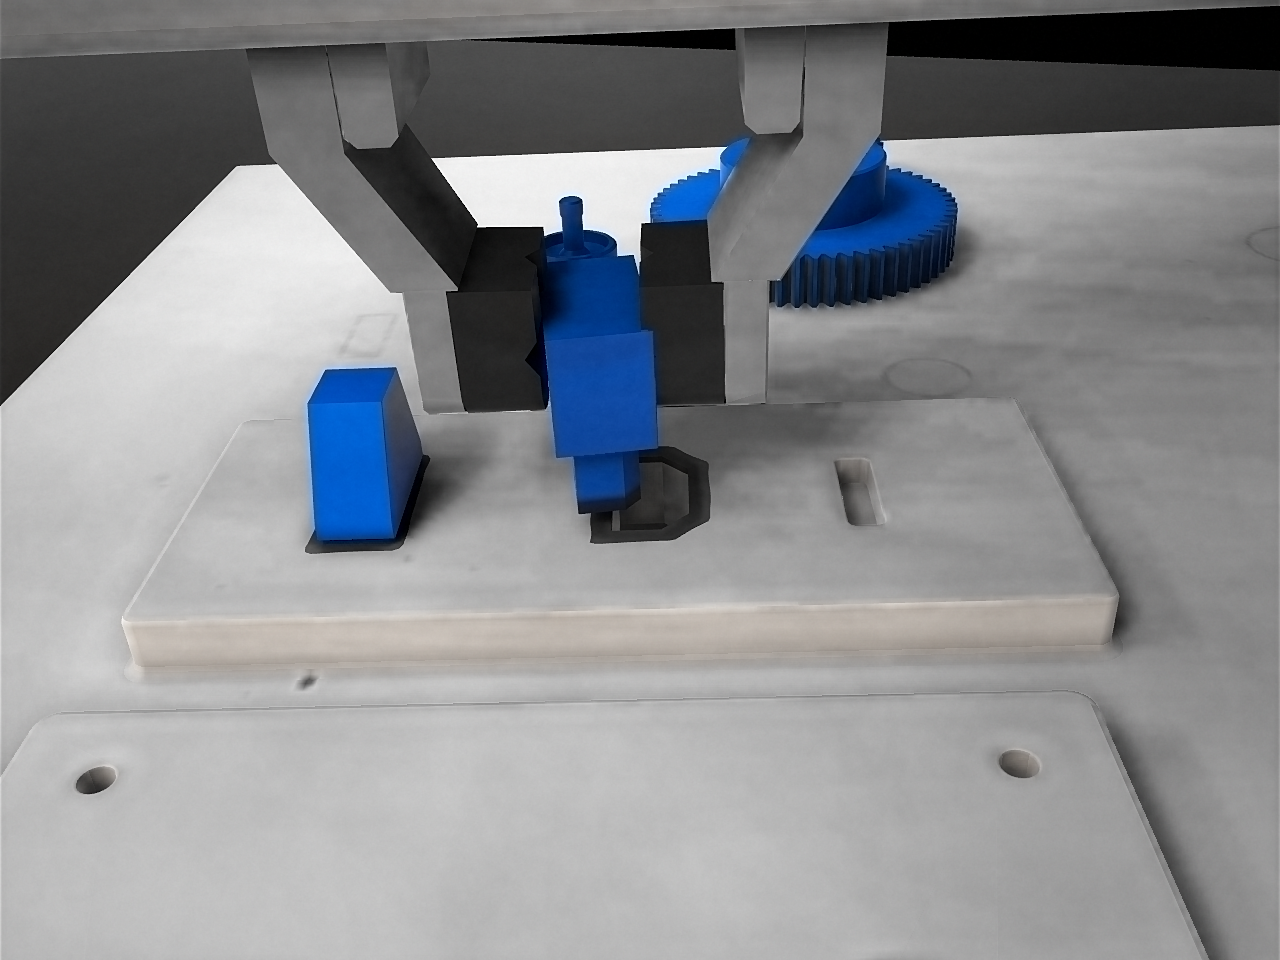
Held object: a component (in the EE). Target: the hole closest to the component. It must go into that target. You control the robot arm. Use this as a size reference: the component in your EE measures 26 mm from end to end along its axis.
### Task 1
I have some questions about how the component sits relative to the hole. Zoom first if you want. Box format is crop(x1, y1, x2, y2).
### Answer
crop(420, 260, 760, 600)
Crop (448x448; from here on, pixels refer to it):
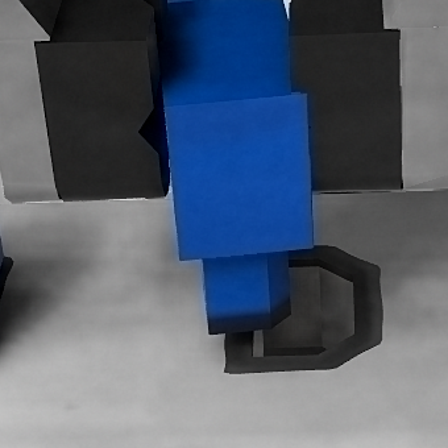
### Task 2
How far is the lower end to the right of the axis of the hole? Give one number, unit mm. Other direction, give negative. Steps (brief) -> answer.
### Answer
Lower end at (243, 282), hole at (304, 305)
Gap along the axis ≈ 3.1 mm
Pushed straight in, it lands at (245, 309)
Its miss has a component of 58.9 px left
Scale that way ≈ 9.95 px/mm
Offset = 58.9 / 9.95 = 5.9 mm
Answer: -5.9
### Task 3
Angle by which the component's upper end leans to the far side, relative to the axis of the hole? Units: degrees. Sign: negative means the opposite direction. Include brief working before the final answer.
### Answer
If it were straight, the component would be seen about 59° from end-on
It's seen about 56° from end-on
Its upper end leans 59 - 56 = 3° to the near side, so its lower end points to the far side
Answer: -3
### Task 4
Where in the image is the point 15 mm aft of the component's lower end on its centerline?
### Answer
(234, 151)
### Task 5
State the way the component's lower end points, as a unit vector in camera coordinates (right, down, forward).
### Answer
[0.04, 0.82, 0.57]
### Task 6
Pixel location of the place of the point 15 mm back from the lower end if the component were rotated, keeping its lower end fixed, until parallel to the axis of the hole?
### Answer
(234, 147)
